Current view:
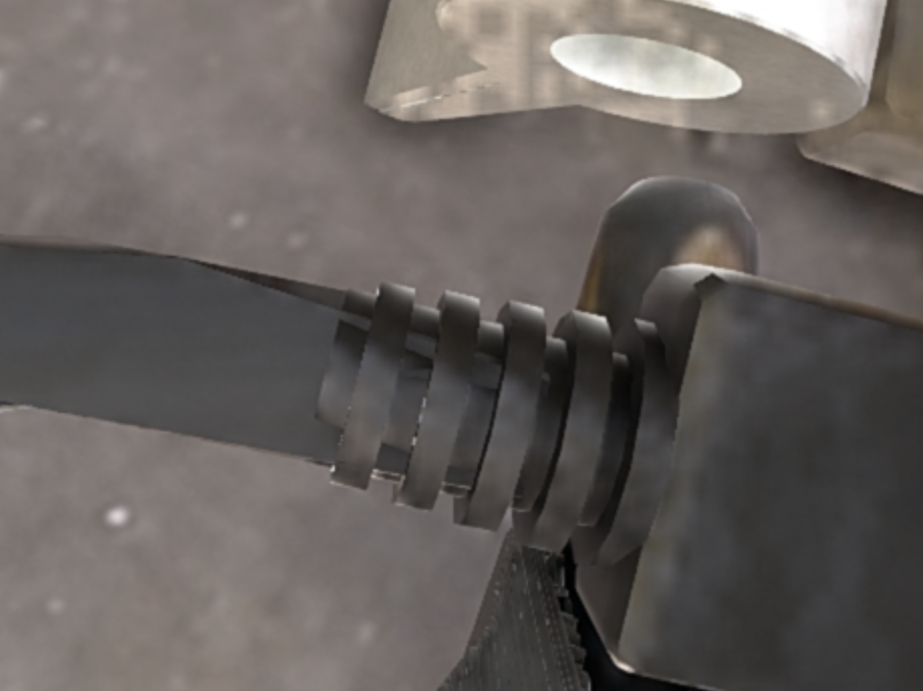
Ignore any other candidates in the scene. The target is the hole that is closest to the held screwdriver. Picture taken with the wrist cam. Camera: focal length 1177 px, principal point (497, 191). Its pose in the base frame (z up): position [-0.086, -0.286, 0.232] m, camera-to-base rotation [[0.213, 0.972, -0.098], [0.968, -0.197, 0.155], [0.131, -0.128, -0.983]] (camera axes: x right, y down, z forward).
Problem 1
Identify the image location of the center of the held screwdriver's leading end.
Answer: (686, 192)
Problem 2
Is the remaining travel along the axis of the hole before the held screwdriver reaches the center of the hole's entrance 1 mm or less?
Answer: no
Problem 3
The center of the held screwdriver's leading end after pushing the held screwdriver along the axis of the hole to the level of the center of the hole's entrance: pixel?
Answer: (708, 89)
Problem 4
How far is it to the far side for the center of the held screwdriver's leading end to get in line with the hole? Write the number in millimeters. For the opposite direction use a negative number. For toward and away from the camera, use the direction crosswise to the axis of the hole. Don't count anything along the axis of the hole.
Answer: -4
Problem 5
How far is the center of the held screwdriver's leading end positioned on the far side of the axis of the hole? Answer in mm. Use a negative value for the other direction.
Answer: 4
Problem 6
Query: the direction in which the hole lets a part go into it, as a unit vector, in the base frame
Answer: [-0.90, 0.44, 0.00]
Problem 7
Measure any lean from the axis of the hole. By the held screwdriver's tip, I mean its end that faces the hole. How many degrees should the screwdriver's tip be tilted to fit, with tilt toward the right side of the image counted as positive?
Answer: 2°
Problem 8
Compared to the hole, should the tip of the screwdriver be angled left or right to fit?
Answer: Right.
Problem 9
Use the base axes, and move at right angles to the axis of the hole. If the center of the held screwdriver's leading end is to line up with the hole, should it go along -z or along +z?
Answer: +z
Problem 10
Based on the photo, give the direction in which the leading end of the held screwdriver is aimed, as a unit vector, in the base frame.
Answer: [-0.86, 0.44, -0.24]
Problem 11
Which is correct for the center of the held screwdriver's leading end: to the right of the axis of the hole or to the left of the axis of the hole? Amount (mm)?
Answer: right, 9 mm
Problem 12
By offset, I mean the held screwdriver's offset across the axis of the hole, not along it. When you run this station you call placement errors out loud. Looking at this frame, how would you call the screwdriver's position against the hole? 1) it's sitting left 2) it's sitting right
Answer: 2
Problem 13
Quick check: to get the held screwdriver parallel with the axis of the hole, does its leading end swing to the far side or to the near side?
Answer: near side
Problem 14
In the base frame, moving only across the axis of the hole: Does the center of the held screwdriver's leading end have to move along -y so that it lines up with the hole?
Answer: yes
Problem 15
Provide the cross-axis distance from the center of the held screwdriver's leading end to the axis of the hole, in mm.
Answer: 10 mm
